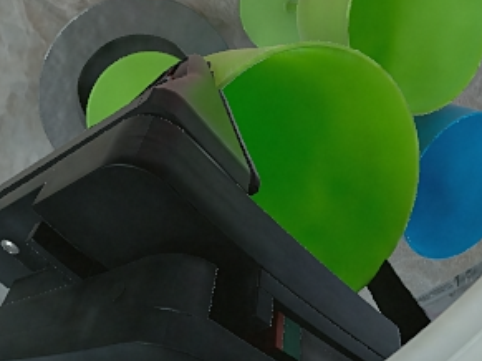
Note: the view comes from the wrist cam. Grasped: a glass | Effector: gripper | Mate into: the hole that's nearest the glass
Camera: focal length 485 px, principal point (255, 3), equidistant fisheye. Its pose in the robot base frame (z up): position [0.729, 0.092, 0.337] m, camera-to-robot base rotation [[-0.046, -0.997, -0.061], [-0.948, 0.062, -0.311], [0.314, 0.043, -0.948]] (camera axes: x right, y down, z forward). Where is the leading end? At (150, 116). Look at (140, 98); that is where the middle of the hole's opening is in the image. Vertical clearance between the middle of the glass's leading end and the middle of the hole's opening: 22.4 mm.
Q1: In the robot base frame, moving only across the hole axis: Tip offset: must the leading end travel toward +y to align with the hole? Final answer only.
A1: yes

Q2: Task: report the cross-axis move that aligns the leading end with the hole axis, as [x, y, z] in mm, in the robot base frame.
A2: [5.3, 3.3, 0.0]

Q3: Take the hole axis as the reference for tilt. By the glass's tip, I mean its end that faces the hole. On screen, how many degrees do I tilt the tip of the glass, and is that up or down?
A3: 7°, up

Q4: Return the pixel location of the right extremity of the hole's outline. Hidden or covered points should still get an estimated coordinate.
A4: (204, 95)

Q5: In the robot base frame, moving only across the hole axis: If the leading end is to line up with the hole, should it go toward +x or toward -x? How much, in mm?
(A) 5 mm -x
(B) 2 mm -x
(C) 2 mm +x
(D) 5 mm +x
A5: D

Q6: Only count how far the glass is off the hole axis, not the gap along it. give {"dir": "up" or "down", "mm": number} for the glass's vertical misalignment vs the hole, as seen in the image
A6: {"dir": "down", "mm": 5}

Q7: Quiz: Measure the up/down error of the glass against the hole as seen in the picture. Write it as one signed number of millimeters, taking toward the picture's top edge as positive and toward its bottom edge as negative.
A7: -5 mm

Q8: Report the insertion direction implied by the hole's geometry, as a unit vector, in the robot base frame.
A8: [0.00, 0.00, -1.00]

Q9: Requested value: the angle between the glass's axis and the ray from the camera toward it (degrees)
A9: 17

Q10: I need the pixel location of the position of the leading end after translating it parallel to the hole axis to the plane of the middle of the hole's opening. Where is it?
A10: (146, 106)

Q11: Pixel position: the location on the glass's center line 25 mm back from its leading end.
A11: (162, 122)

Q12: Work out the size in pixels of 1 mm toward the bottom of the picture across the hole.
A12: 1.6

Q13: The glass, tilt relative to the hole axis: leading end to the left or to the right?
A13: left

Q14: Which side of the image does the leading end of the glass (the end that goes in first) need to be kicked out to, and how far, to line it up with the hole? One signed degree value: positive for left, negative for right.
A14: -9°
